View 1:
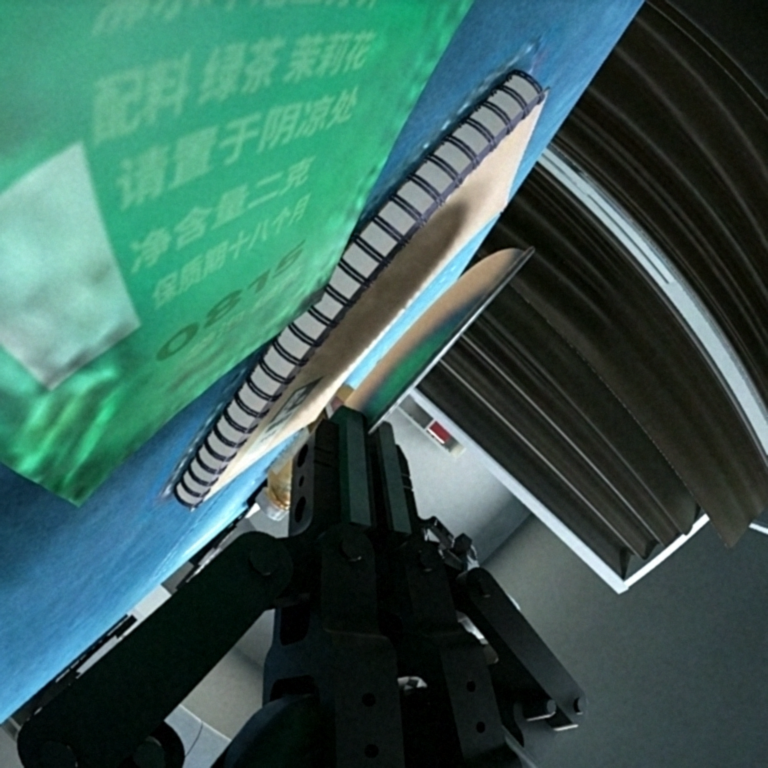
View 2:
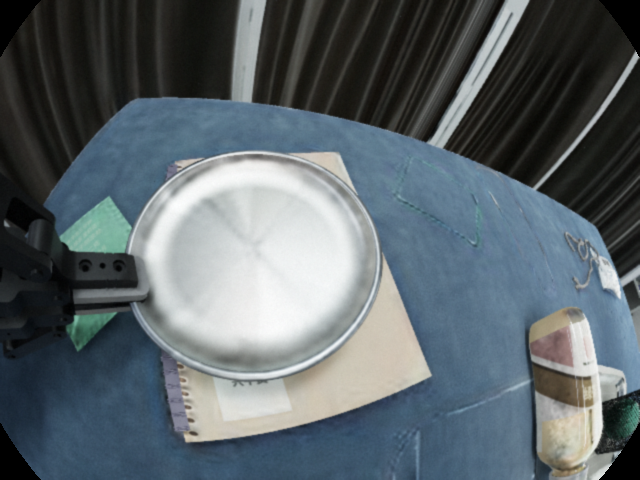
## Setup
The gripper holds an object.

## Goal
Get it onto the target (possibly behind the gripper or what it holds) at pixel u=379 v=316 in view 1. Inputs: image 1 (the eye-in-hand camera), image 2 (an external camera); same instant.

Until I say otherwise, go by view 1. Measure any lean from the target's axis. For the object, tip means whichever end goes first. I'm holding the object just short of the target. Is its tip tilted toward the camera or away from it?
Away from the camera.
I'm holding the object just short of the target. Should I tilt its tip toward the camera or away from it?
Toward the camera.
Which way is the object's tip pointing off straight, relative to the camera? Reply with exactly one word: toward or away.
away
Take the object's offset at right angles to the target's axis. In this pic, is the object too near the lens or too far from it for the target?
Too near
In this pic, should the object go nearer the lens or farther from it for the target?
Farther
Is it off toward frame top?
No
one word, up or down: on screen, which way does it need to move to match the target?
up
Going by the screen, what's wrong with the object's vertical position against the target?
It's low
